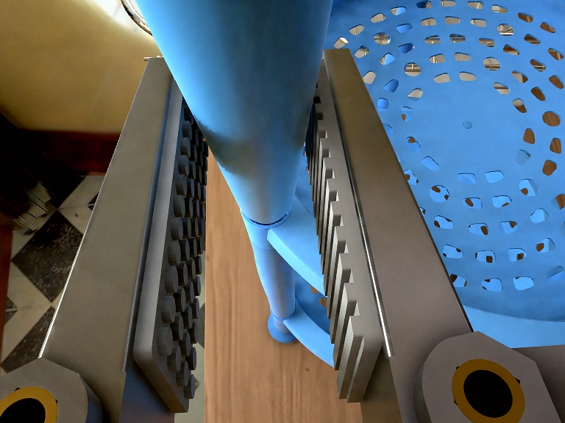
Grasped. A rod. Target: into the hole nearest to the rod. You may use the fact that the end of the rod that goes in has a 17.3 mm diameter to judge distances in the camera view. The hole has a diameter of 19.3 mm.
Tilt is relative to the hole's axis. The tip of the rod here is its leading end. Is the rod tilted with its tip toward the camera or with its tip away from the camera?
It's tilted 14° with its tip away from the camera.
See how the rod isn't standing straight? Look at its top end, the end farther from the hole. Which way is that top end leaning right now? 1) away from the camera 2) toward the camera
2
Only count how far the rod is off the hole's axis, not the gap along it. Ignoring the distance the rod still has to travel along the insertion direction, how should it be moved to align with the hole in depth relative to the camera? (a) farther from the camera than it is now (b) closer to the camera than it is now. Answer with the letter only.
a
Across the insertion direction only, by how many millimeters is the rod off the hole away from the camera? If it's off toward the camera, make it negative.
-2.3 mm
